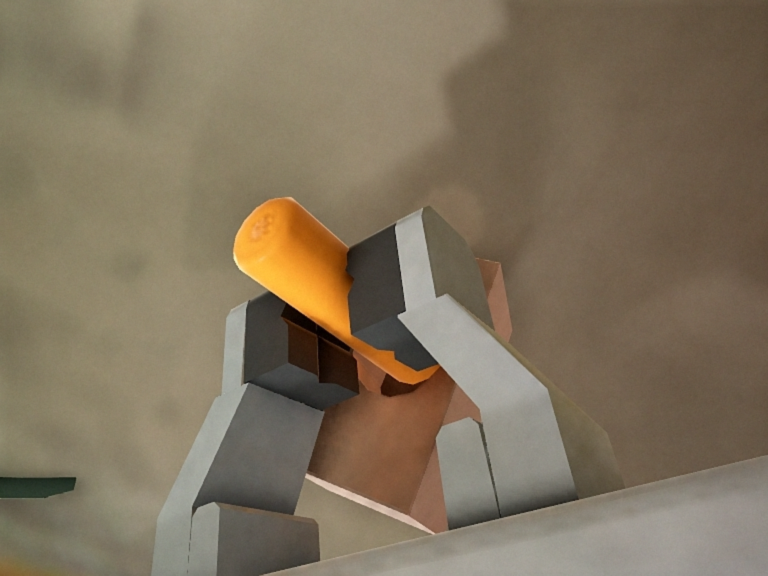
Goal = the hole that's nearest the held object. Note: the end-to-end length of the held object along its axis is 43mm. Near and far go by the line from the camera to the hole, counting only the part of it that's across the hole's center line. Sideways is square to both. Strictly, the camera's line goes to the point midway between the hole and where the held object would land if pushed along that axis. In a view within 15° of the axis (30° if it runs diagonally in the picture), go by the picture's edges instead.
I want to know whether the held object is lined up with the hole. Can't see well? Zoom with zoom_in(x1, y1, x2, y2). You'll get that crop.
zoom_in(270, 140, 600, 470)
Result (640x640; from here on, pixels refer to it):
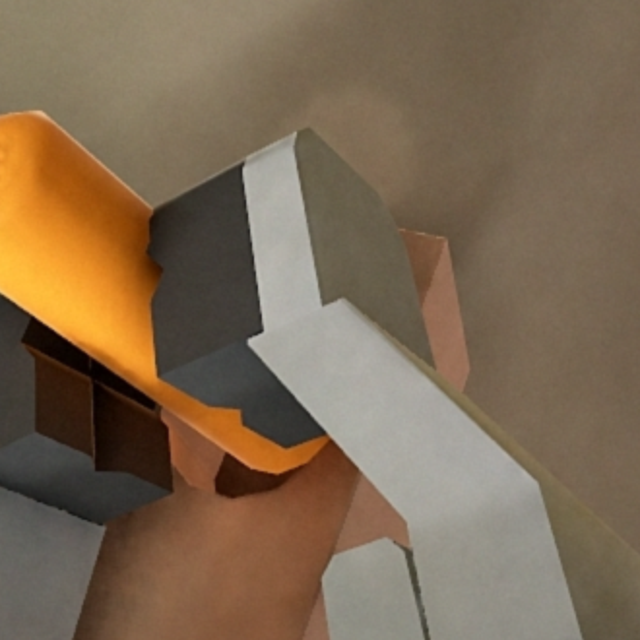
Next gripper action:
Swing the held object's rear end 15° right and 16° to the near side, pivoting on its leading end. Move the held object 4 mm left and 5 mm to the far side. Then guide it straight in.
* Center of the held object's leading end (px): [294, 418]
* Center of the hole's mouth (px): [242, 413]
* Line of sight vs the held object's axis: 43°
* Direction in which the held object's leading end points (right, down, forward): [0.58, 0.50, 0.64]
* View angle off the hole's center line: 27°
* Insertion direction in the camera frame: [0.26, 0.48, 0.83]
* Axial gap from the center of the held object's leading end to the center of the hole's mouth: 3 mm
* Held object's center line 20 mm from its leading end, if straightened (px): [245, 326]
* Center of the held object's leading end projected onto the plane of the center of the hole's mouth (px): [299, 428]
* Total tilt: 22°
